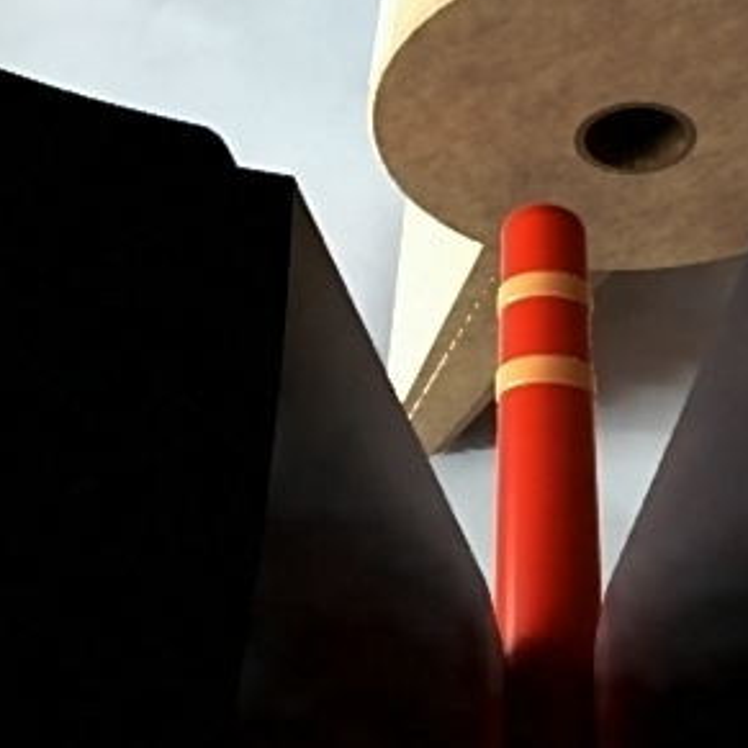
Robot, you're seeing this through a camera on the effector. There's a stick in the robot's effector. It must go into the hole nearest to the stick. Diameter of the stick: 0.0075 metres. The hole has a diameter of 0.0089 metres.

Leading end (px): (544, 219)
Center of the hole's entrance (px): (635, 139)
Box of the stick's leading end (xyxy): [502, 196, 586, 240]
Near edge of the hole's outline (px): (636, 107)
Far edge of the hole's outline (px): (634, 169)
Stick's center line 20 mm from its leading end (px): (546, 460)
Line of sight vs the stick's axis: 59°
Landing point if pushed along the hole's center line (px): (543, 164)
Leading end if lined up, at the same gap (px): (640, 195)
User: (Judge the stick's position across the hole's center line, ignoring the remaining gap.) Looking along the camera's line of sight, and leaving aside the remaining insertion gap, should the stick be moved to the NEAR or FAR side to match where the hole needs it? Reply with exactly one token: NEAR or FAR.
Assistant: NEAR
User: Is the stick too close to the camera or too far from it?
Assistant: Too far
